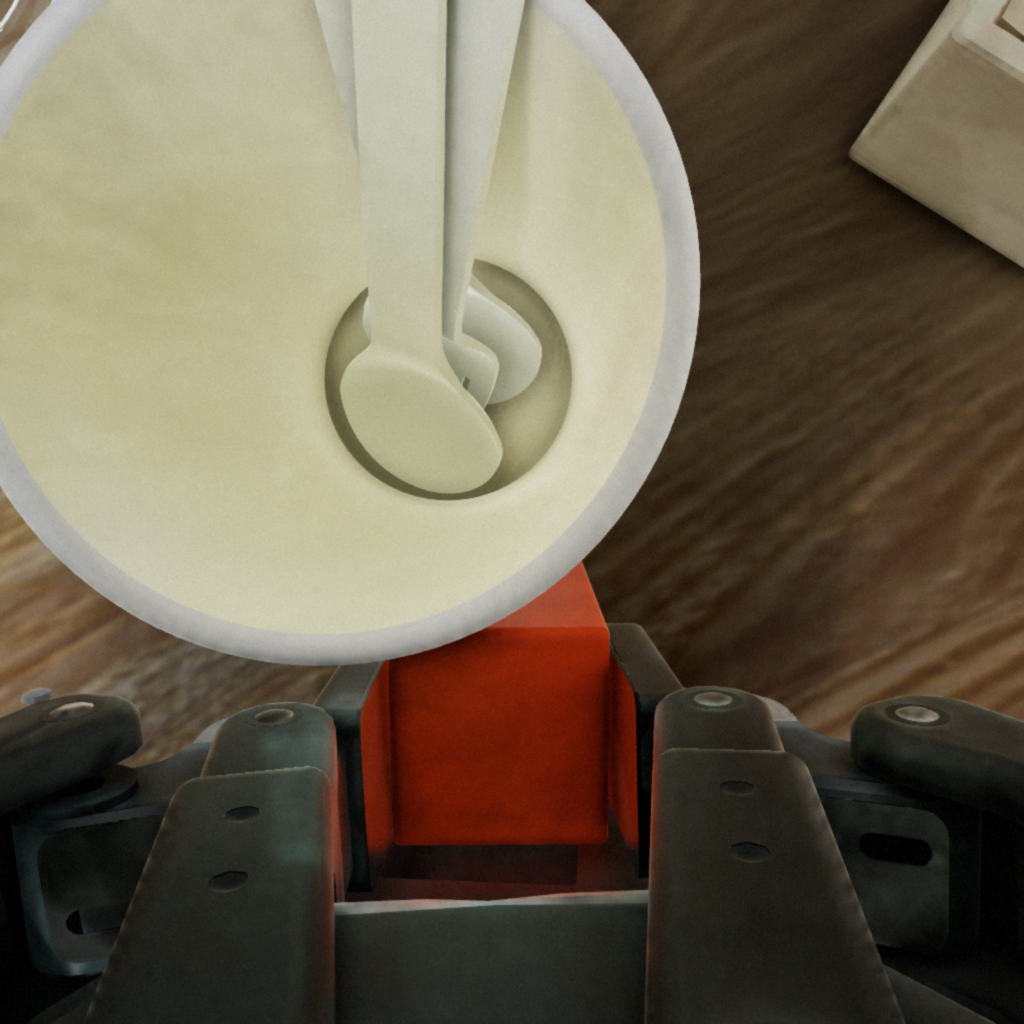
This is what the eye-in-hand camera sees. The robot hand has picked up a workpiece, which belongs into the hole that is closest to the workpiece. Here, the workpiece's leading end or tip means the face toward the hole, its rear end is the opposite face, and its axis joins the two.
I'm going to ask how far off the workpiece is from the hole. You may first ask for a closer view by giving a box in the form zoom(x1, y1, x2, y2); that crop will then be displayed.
zoom(230, 524, 730, 1024)
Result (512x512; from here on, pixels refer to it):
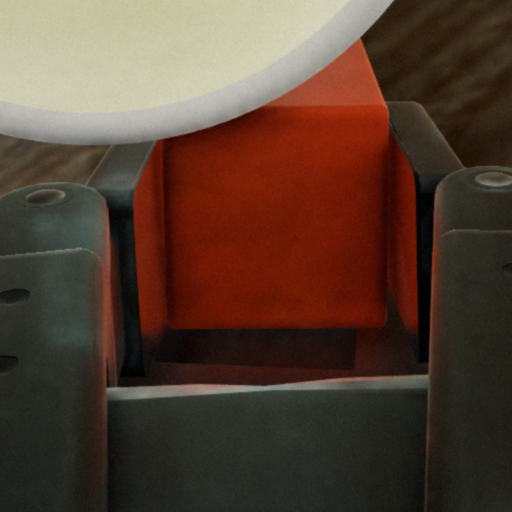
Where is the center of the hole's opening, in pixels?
(263, 275)
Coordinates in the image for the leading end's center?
(279, 237)
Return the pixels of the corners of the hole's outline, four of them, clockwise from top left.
(203, 214), (361, 218), (354, 370), (116, 360)
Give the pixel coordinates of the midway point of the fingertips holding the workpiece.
(276, 173)
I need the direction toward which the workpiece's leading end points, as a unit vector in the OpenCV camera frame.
[0.01, 0.99, 0.15]
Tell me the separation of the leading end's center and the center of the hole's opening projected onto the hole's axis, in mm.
5.4 mm
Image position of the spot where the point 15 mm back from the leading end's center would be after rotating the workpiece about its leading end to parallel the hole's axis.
(278, 144)
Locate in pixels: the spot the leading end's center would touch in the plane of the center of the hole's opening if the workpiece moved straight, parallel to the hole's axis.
(279, 270)
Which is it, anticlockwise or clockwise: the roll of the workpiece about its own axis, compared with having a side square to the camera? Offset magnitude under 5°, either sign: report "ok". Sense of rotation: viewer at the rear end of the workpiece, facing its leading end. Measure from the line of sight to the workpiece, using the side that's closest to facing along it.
ok
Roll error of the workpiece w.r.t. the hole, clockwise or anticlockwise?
anticlockwise
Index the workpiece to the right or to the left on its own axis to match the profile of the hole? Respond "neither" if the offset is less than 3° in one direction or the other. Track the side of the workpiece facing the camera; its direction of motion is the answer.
left
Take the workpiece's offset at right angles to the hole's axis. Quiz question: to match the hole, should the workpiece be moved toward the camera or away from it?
Toward it
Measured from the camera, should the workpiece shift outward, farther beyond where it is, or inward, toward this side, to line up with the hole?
Inward
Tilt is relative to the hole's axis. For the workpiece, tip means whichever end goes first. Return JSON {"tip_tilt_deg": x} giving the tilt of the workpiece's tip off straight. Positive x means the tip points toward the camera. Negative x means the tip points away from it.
{"tip_tilt_deg": -5}
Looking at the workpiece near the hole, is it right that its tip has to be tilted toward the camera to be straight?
Yes
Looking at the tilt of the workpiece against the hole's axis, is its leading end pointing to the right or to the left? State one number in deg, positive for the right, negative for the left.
0
